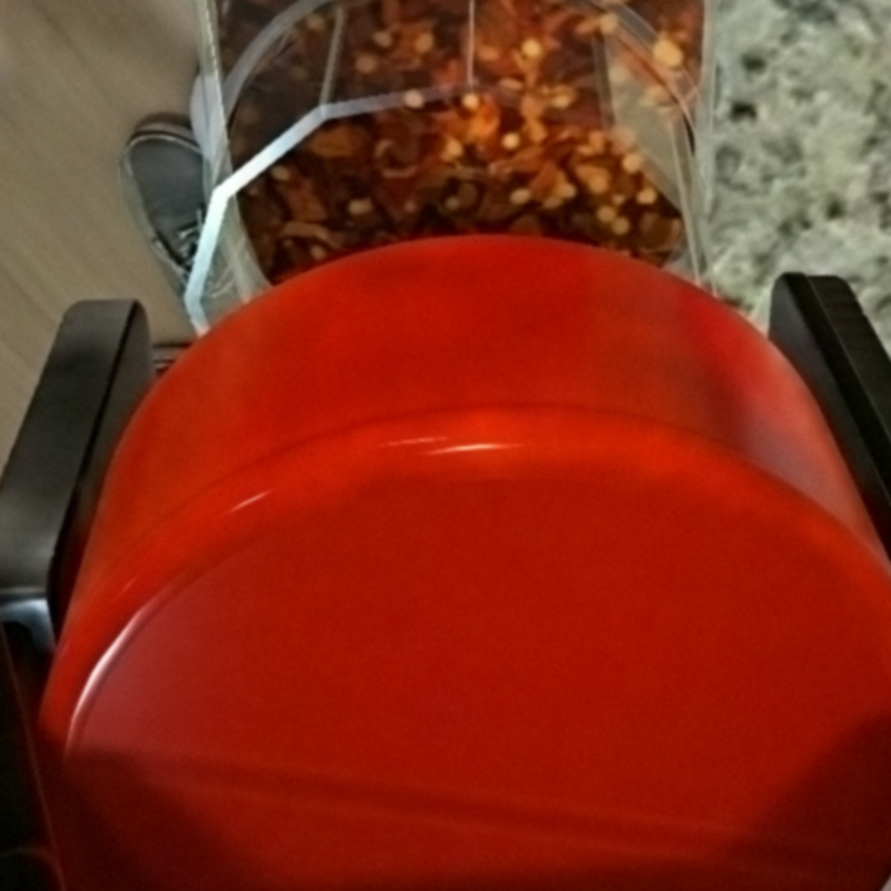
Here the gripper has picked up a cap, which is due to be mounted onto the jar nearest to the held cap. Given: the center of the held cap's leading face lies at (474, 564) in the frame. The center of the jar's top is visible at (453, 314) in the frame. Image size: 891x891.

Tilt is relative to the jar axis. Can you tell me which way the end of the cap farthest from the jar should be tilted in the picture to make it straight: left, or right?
Left
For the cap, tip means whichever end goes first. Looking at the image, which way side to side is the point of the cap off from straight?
Left
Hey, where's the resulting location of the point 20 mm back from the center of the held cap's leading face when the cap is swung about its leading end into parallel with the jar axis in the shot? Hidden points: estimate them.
(472, 811)
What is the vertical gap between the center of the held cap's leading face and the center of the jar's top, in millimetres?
30.0 mm
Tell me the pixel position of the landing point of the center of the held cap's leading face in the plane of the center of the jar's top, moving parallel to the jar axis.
(477, 313)
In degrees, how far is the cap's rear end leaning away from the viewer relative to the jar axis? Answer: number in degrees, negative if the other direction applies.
-8
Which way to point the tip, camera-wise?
Toward the camera.
